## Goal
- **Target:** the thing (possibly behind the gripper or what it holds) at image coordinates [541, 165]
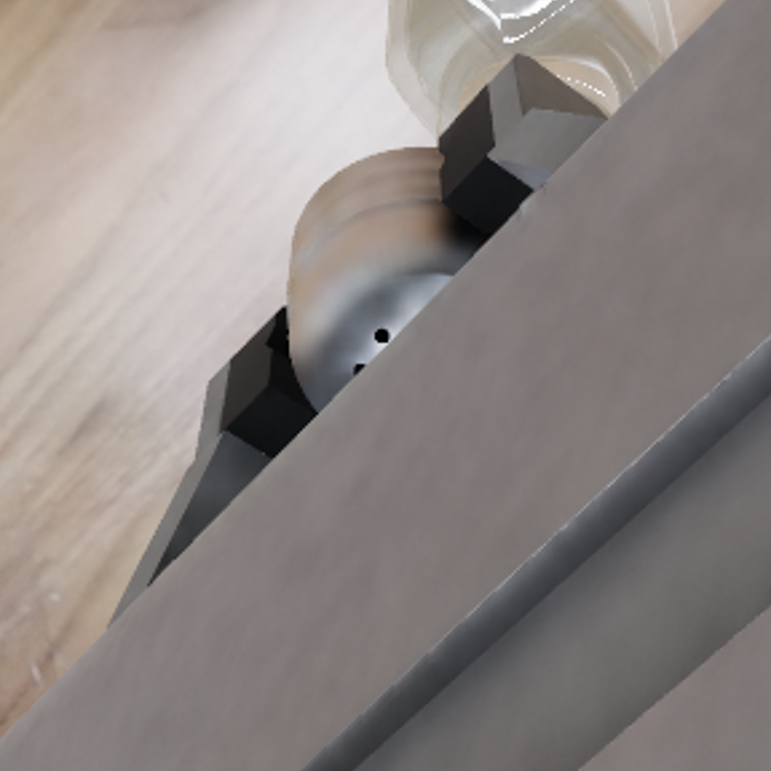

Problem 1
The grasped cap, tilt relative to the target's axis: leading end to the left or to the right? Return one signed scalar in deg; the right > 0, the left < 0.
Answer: -3
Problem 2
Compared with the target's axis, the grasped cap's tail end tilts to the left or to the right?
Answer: right
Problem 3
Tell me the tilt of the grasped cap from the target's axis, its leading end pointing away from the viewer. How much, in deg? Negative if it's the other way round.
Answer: -3
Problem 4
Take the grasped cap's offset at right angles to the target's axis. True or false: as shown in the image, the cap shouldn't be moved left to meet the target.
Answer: True
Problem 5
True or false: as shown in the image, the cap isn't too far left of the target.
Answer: False
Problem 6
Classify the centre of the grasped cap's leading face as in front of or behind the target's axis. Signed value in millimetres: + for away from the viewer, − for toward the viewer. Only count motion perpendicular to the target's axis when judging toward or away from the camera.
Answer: +0.6
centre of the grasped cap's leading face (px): x=419, y=257
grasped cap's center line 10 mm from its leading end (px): x=420, y=307
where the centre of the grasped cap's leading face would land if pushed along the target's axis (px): x=425, y=168
